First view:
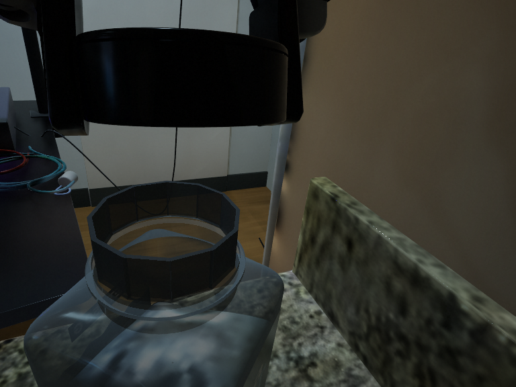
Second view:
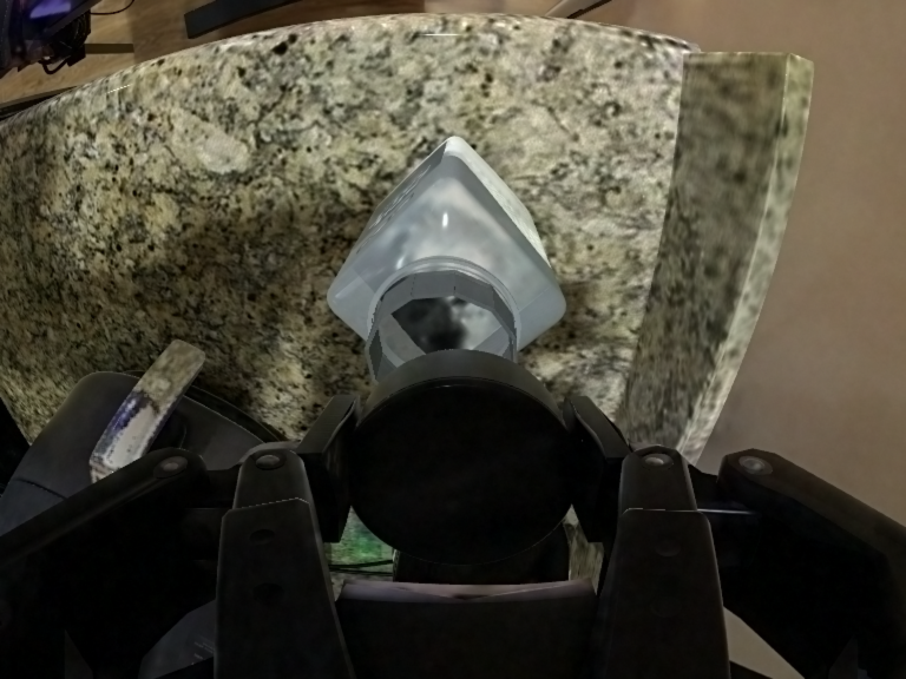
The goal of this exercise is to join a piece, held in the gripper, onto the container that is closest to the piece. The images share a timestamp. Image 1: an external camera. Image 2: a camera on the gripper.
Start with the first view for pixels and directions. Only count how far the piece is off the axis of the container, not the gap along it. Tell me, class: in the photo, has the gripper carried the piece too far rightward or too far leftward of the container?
It has carried it too far rightward.
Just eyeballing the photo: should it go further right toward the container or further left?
It should go further left.
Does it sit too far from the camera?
No.
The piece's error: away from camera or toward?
Toward the camera.
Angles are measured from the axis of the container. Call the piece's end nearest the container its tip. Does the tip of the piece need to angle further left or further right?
Further left
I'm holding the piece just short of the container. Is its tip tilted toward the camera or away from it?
Toward the camera.
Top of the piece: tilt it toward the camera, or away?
Toward
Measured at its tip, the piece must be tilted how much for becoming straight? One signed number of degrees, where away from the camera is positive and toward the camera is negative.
+12°
